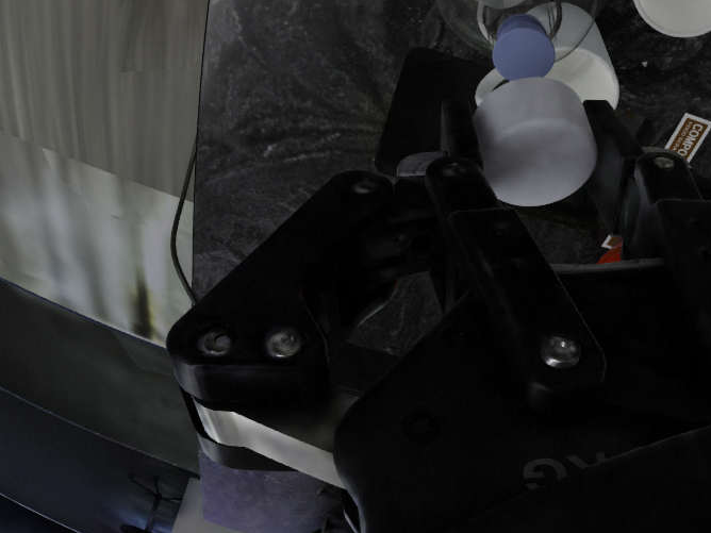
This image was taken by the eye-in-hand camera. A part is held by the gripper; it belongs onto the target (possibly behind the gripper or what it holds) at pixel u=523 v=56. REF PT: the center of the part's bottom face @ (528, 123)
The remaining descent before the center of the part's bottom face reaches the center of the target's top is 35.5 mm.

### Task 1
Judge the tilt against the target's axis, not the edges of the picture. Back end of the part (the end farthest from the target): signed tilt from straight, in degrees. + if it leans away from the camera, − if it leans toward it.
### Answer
7°
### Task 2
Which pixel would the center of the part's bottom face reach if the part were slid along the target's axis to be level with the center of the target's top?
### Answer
(524, 61)
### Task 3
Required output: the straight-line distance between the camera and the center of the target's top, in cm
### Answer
19.9 cm
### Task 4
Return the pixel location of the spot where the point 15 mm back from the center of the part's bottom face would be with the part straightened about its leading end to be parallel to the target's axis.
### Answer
(529, 155)
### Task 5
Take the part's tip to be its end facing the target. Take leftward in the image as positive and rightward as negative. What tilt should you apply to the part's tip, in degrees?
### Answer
-8°
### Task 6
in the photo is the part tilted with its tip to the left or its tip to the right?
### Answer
left
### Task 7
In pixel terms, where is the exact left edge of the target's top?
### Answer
(491, 58)
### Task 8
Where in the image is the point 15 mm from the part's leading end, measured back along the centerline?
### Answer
(538, 160)
